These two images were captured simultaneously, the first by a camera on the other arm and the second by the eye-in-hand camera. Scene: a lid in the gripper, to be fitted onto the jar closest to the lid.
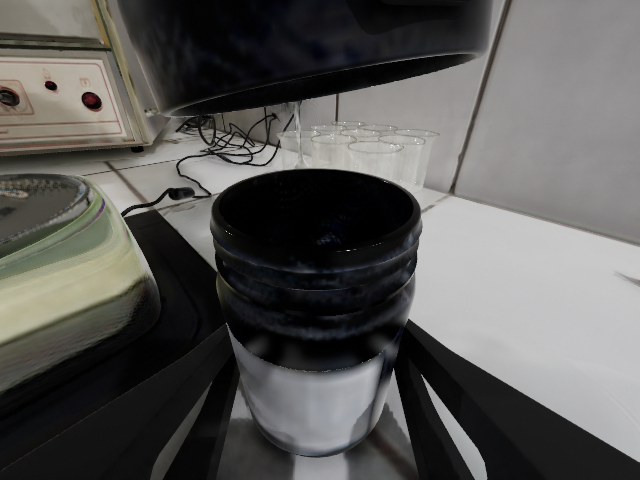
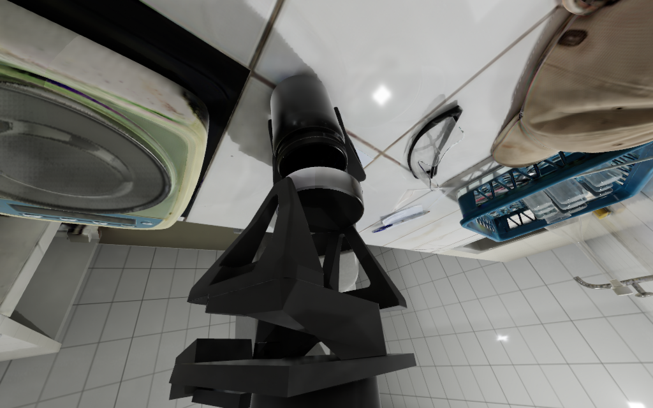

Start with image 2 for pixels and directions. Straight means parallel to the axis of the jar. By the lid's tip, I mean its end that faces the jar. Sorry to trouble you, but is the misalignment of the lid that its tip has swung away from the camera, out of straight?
Yes
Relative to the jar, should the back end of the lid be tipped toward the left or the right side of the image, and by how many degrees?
Toward the right side, 10 degrees
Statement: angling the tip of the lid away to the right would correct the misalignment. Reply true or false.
false
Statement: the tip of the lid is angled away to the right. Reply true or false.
true
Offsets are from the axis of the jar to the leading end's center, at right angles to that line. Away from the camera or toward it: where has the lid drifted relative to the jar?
Away from it
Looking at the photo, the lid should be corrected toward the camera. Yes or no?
Yes
